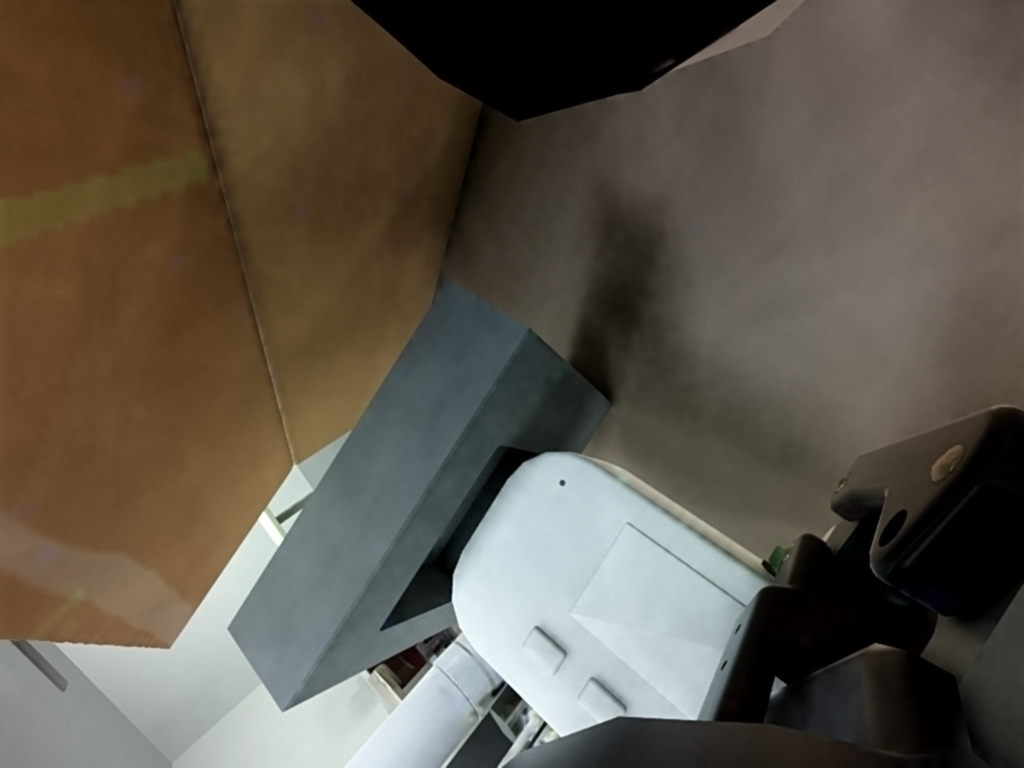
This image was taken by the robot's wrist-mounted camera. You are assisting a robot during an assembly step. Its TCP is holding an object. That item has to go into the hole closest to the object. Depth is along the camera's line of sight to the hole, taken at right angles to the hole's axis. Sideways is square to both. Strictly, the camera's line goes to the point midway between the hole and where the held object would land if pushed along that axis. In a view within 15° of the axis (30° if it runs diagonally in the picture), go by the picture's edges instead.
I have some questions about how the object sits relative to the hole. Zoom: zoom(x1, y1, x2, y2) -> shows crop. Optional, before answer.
zoom(220, 228, 760, 768)
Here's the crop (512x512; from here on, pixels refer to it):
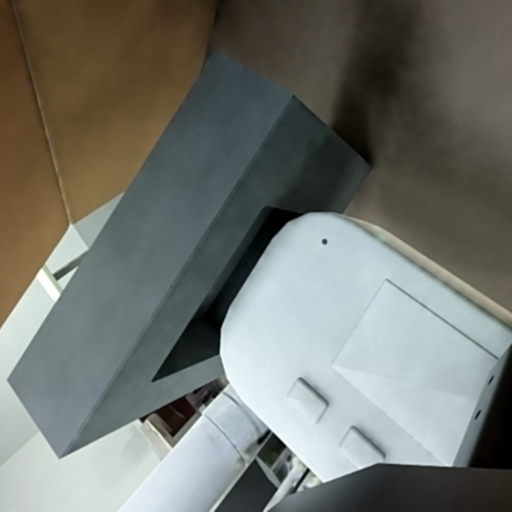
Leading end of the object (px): (281, 268)
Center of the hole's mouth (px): (247, 288)
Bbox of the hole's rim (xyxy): [149, 205, 319, 383]
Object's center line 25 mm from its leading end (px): (331, 308)
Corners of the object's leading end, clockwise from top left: (282, 220), (329, 227), (280, 304), (216, 324)
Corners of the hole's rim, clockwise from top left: (264, 205), (319, 217), (235, 347), (149, 383)
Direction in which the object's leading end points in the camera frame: [-0.76, -0.49, 0.43]
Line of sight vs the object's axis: 74 degrees
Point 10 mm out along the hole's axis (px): (266, 304)
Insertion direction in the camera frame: [-0.75, -0.50, 0.44]
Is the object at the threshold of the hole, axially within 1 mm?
No
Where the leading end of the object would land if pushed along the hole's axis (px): (272, 261)
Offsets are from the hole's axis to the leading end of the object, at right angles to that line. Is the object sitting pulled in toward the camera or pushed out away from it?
Pushed out away from the camera, 3.0 mm.
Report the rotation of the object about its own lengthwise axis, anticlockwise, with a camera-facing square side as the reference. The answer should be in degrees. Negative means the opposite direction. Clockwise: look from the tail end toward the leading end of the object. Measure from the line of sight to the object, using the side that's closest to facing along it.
15
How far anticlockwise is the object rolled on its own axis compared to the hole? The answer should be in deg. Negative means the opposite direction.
0
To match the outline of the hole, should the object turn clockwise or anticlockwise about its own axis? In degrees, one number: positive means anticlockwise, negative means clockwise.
0
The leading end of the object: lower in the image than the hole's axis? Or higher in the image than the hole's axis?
Higher
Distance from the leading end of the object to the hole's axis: 0.0146 m
